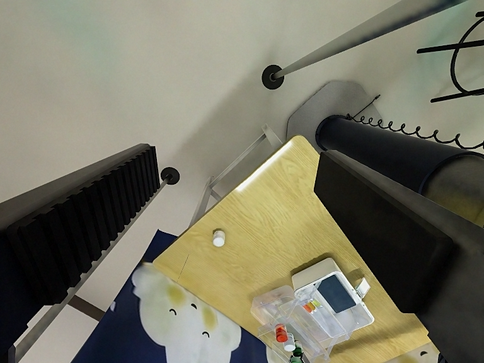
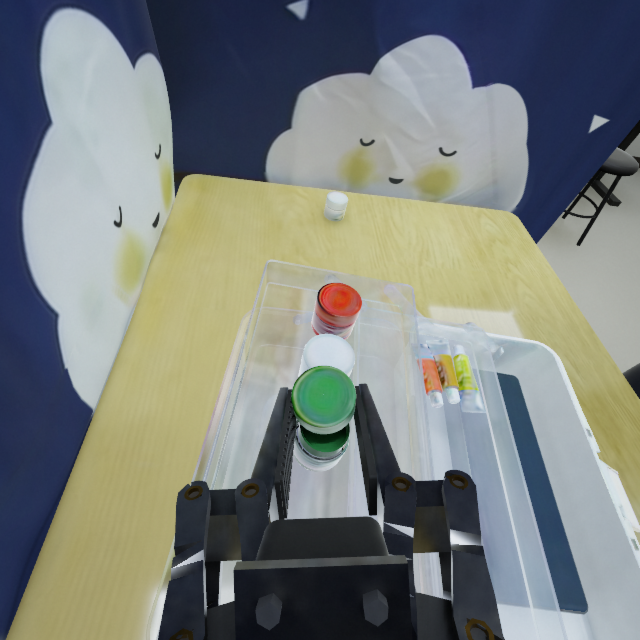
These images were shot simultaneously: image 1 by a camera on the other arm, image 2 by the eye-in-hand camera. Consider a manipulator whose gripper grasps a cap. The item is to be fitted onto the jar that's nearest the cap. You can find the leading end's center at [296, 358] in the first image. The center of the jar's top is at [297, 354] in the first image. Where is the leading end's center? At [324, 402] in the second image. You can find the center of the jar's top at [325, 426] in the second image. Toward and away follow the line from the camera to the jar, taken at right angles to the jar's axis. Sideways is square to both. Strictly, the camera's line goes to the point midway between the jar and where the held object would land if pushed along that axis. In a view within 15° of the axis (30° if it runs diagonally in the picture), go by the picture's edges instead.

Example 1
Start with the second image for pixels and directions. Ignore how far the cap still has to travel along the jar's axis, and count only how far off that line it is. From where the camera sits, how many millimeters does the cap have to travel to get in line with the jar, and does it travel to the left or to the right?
5.4 mm, to the right

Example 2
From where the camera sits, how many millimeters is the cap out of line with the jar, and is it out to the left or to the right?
5.4 mm, to the left

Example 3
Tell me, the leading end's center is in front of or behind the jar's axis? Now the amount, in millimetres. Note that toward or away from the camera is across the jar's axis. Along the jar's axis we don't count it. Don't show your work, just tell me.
Behind, 6.1 mm

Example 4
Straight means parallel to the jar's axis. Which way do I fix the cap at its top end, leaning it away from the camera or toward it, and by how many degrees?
Away from the camera, 9°

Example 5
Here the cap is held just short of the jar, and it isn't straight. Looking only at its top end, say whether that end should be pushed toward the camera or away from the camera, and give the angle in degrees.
Away from the camera, 9°

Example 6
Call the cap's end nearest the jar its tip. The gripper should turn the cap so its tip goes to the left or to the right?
So the tip goes to the left.

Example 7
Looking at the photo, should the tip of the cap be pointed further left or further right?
It should be pointed further left.
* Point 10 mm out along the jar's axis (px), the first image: [298, 358]
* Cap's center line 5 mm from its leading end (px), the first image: [296, 361]
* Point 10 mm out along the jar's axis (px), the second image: [328, 419]
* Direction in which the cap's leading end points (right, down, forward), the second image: [0.05, 0.55, 0.83]
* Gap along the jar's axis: 13.7 mm
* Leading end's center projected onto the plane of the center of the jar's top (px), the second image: [320, 412]
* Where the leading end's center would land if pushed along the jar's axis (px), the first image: [295, 353]

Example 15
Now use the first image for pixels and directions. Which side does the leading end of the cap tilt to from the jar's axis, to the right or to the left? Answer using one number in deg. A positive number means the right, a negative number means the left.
8

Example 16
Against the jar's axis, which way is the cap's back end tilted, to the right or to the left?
Left
